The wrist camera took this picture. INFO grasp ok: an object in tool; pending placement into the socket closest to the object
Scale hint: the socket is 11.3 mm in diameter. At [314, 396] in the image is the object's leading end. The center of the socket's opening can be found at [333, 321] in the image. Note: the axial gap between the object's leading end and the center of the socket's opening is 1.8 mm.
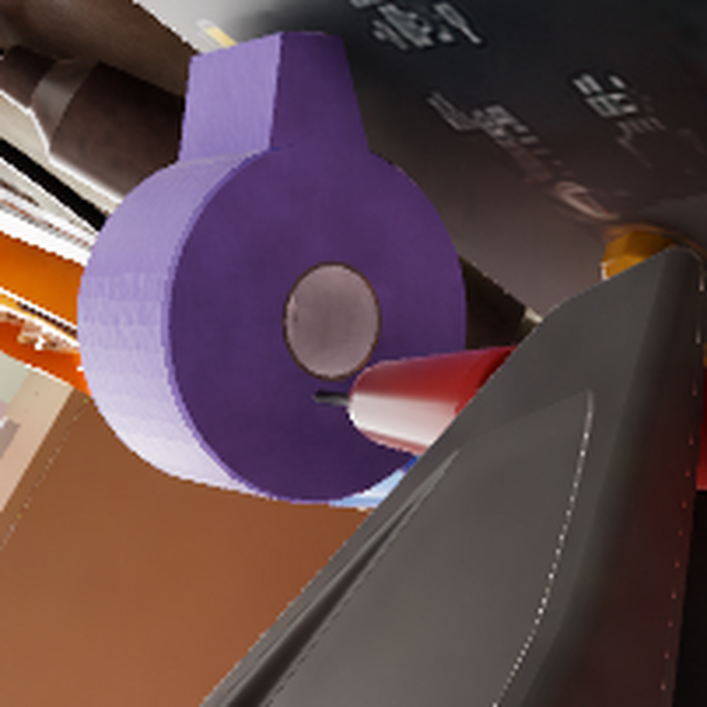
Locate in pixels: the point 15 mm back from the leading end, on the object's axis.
[389, 402]

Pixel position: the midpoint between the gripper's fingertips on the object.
[683, 332]

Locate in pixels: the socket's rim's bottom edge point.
[328, 376]

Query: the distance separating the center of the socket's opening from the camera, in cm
12.5 cm

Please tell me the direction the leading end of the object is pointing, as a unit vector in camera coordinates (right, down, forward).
[-0.60, 0.04, 0.80]

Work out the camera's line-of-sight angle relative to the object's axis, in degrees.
26.4

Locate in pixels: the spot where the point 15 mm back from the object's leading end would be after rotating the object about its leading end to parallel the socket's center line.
[409, 407]

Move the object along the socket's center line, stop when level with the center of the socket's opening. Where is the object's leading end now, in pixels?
[304, 395]

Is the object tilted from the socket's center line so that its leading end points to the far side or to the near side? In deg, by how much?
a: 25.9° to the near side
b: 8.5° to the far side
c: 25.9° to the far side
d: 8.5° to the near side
b

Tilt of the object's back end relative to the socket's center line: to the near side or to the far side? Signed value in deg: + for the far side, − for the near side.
-8.5

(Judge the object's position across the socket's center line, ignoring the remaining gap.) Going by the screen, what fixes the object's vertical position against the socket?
Bring it higher

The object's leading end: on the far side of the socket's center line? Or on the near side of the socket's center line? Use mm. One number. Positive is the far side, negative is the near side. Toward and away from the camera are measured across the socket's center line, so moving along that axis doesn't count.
-3

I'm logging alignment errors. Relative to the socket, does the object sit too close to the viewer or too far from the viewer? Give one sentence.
It sits too close to the viewer.

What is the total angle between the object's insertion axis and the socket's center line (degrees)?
8.6
